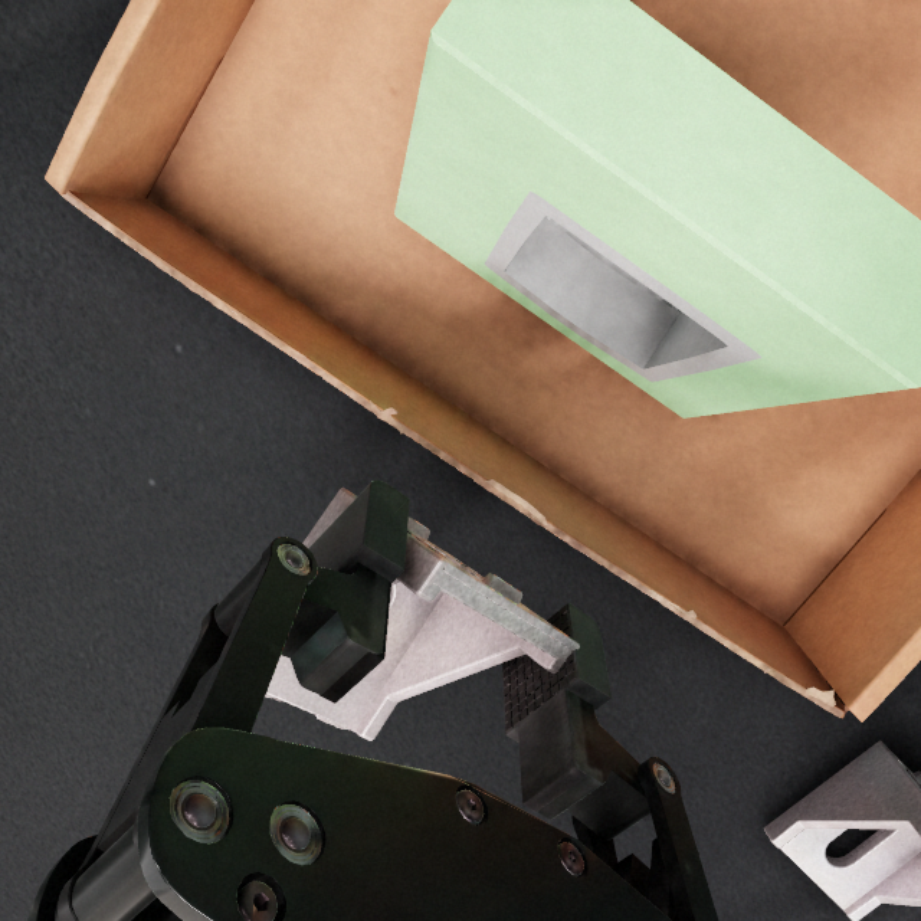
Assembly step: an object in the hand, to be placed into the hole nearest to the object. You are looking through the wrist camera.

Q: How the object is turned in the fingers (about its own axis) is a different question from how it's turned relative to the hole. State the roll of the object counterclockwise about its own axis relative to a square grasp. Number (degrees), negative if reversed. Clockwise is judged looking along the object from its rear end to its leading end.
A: -14
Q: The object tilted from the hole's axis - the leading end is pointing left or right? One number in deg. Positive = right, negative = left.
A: 0
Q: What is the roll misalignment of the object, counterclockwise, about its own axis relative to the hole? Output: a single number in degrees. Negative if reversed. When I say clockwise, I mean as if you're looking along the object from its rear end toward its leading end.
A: -28
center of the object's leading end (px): (457, 549)
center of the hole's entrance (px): (601, 304)
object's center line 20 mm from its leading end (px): (395, 645)
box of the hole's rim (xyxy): [499, 214, 729, 372]
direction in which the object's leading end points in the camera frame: [0.54, -0.84, 0.07]
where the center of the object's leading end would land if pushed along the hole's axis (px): (613, 313)
